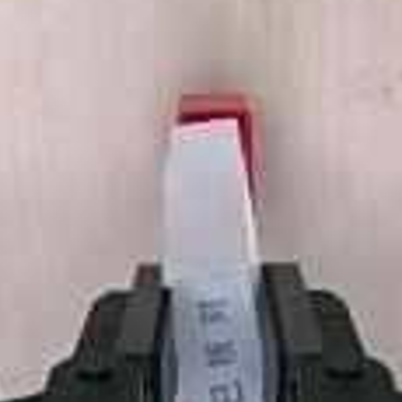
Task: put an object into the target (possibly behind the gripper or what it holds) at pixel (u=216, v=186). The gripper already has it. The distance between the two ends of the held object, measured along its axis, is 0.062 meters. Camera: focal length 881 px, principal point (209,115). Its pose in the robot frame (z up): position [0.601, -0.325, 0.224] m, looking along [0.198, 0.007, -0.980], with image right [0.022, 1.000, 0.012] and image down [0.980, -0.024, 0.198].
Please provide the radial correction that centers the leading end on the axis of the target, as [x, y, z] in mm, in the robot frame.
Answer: [0.4, 0.3, 0.0]
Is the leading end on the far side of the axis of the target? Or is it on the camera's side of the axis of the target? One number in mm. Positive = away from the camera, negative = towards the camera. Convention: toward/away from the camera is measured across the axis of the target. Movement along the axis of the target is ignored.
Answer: -0.4
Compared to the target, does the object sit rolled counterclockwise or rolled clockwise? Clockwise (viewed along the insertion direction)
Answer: Counterclockwise
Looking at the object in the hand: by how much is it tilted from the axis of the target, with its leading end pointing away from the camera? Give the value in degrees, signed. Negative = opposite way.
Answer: -11.0
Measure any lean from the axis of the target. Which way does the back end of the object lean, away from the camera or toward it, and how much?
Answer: Away from the camera, 11.0 degrees.
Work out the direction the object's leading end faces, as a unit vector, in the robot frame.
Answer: [-0.19, 0.01, -0.98]
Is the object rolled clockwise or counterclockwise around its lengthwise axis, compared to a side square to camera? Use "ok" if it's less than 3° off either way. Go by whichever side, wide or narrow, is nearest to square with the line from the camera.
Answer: Counterclockwise
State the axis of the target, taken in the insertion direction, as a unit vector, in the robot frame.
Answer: [0.00, 0.00, -1.00]
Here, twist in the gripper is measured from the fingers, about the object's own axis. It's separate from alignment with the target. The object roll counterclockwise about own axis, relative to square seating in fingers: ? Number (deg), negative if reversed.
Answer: +8.7
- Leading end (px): (215,189)
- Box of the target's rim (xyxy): [181, 112, 250, 257]
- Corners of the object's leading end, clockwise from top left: (170,127), (236,117), (257,248), (195,256)
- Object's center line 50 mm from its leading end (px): (219,316)
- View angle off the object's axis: 27.3°
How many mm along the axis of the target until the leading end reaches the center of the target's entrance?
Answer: Hard to tell at this size: roughly 0 to 22 mm. A closer look would help.
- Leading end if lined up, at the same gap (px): (216,191)
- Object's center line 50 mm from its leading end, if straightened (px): (220,268)
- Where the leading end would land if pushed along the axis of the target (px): (214,184)
